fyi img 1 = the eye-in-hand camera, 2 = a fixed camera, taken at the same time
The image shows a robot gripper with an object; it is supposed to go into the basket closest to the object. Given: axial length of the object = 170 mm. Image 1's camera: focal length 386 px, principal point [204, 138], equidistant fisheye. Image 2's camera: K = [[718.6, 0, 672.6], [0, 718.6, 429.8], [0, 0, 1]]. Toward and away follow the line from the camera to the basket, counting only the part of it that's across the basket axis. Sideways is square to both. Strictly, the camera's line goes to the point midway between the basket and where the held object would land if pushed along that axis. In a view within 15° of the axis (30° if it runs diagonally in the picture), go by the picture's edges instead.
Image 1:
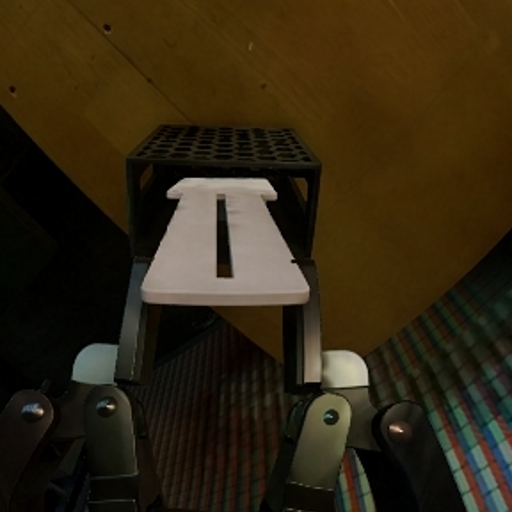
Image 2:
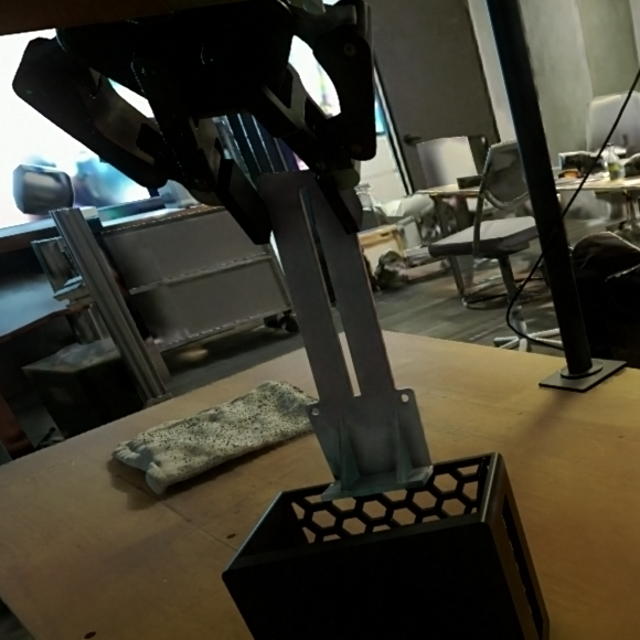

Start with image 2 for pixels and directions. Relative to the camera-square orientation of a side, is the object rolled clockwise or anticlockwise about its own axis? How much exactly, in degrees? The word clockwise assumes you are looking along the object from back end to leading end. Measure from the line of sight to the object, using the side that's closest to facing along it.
19° clockwise

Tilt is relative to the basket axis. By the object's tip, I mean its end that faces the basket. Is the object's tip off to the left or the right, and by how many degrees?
The left, 6°

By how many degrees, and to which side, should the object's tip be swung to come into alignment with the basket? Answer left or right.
6 degrees, right

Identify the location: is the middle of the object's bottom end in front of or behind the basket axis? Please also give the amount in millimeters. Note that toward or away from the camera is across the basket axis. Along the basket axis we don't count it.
8.9 mm behind

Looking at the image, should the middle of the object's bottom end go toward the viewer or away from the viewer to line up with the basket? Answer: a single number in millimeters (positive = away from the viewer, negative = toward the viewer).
-8.9

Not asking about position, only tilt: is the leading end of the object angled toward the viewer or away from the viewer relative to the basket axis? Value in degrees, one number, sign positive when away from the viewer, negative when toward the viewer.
-8
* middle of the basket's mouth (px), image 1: [221, 211]
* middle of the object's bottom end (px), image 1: [225, 199]
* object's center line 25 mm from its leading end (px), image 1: [226, 207]
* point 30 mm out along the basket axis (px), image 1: [219, 229]
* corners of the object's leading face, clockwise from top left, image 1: [184, 177], [266, 178], [265, 220], [183, 218]
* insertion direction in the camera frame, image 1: [0.08, -0.21, 0.98]
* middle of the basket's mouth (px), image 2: [374, 502]
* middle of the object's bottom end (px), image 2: [380, 485]
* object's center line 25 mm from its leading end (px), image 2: [369, 443]
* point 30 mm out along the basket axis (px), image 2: [356, 455]
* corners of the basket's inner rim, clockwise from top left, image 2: [282, 494], [491, 454], [479, 511], [237, 558]
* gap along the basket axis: 4.4 mm
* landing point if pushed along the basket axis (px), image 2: [383, 492]
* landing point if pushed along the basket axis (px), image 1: [225, 196]

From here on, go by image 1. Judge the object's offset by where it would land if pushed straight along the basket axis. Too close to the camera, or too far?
Too close.

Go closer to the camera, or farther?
Farther.

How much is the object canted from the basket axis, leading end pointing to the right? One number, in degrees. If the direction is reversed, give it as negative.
-2

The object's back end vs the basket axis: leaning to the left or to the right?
right
